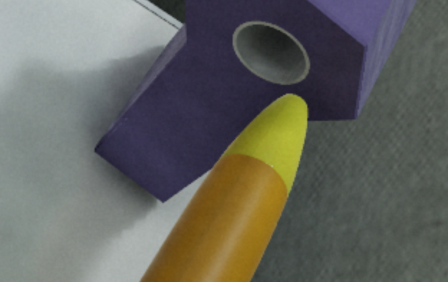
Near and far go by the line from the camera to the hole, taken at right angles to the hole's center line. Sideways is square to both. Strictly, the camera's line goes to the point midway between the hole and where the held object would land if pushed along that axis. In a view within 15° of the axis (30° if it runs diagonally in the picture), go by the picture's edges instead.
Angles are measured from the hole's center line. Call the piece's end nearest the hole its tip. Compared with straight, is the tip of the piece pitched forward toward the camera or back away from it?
The tip is pitched back away from the camera.
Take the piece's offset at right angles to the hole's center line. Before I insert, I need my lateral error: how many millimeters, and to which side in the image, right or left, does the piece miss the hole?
7 mm, right
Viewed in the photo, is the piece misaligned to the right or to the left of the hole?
Right
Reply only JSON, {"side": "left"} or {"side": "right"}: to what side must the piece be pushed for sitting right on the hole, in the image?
{"side": "left"}
